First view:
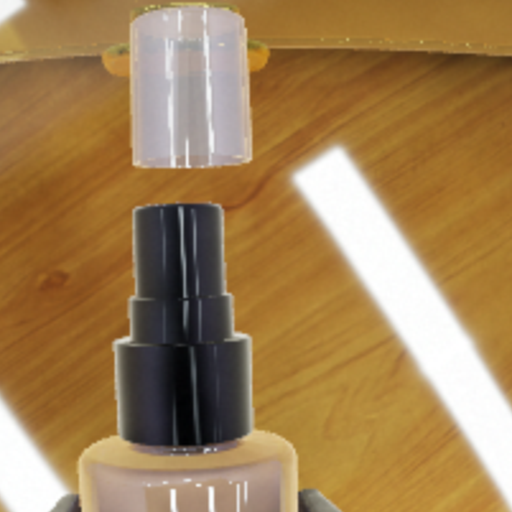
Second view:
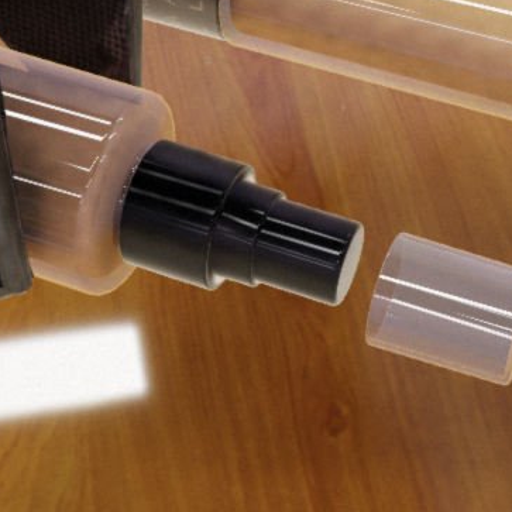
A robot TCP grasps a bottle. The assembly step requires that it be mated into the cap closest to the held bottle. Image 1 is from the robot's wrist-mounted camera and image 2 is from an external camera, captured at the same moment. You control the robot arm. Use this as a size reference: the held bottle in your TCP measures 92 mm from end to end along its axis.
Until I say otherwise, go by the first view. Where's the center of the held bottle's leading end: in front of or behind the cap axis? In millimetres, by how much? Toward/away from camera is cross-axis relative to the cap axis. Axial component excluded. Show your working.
The first view: leading end at [177, 206], cap at [192, 161]
The second view: leading end at [350, 265], cap at [385, 288]
Let g be the gap along the axis, d the offset away from the first view's camera, and s the offset to the right in the first view
s ≈ -2.7 mm
In the first view it looks 7.2 mm out along the axis: 0.99 g + 0.1 d = 7.2
In the second view it looks -2.0 mm across the axis (down is positive): 0.61 d + 0.79 s = -2.0
Solving: g = 7.3 mm, d = 0.2 mm
Final answer: Behind, 0.2 mm
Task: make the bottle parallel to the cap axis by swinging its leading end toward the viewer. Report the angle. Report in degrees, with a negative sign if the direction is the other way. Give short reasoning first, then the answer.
If it were straight, the bottle would be seen about 87° from end-on
It's seen about 86° from end-on
Its tail end leans 87 - 86 = 1° toward the viewer, so its leading end points away from the viewer
Final answer: 1
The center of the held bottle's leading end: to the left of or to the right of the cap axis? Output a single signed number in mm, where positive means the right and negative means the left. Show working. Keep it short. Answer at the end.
Leading end at [177, 206], cap at [192, 161]
Gap along the axis ≈ 7.2 mm
Pushed straight in, it lands at [175, 162]
Its miss has a component of 16.8 px to the left
Scale that way ≈ 6.16 px/mm
Offset = 16.8 / 6.16 = 2.7 mm
Final answer: -2.7
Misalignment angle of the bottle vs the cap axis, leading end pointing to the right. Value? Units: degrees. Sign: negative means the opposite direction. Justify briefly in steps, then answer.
Leading end at [177, 206]
50 mm back along its center line: [189, 503]
If it were straight, that would be at [189, 502]
The difference has a component of 0.2 px to the left
At about 5.84 px/mm, that's 0.2 / 5.84 = 0.0 mm
Its tail end leans asin(0.0 / 50) = 0° that way
Final answer: 0
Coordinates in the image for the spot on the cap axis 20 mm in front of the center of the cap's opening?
[196, 283]
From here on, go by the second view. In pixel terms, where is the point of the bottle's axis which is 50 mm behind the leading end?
[82, 181]
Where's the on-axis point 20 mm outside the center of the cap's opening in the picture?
[273, 254]
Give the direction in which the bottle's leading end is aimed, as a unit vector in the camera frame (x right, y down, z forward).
[0.93, 0.30, -0.21]
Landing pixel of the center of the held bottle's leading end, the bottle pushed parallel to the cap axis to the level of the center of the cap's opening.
[390, 277]
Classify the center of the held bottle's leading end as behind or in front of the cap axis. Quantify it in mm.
Behind, 1.9 mm
